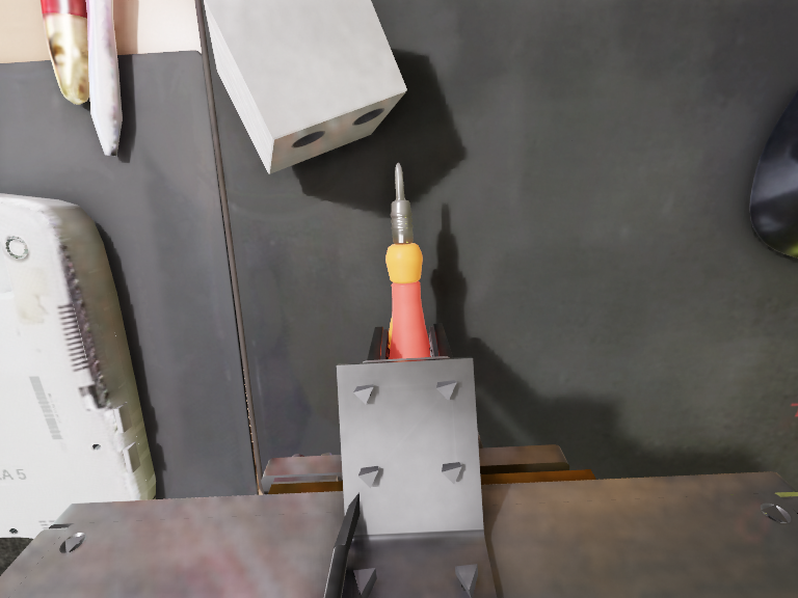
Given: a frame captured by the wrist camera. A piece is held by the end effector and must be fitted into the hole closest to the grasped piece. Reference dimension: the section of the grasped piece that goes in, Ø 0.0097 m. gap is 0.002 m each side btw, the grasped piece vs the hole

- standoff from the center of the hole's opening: 22.1 mm
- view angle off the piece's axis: 83°
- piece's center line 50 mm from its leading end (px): [405, 276]
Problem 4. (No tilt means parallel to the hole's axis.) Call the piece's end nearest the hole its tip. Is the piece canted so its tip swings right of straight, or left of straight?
Right
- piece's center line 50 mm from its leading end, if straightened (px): [442, 267]
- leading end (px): [398, 162]
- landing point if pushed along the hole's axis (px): [376, 112]
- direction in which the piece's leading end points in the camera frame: [-0.07, -0.98, -0.21]
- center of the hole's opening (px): [368, 117]
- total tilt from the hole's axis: 20°
